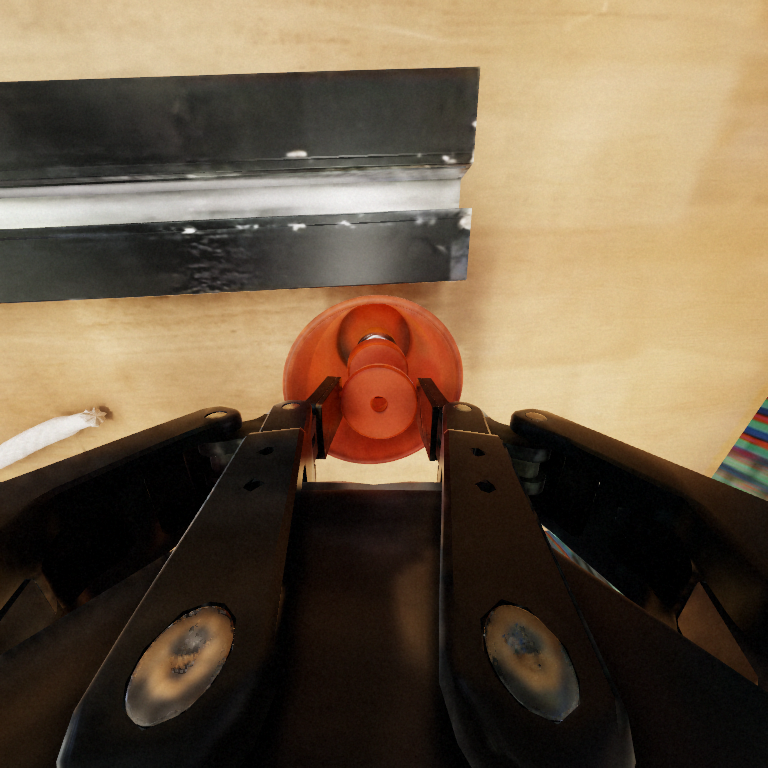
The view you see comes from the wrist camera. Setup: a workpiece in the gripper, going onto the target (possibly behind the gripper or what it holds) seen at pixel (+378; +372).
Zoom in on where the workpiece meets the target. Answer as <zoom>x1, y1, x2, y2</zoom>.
<zoom>300, 320, 430, 450</zoom>
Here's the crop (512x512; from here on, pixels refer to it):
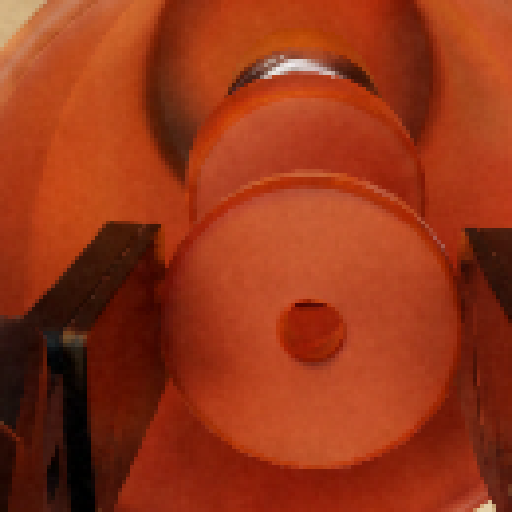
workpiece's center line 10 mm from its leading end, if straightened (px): (317, 348)
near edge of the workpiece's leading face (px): (305, 167)
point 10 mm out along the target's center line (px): (309, 231)
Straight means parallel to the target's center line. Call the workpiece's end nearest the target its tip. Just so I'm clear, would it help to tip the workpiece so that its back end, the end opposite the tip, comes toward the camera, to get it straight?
No
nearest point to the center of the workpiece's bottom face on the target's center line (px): (313, 280)
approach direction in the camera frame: [-0.05, -0.39, 0.92]
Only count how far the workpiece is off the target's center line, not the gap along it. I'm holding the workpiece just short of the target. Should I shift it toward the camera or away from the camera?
I should shift it toward the camera.
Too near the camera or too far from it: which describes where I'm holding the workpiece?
Too far from it.
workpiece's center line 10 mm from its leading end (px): (313, 338)
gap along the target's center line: 2.67 cm
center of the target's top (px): (308, 207)
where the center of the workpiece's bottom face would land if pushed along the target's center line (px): (309, 233)
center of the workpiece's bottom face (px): (314, 310)
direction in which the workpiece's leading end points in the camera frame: [0.00, -0.28, 0.96]
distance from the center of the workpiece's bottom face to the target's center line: 0.43 cm
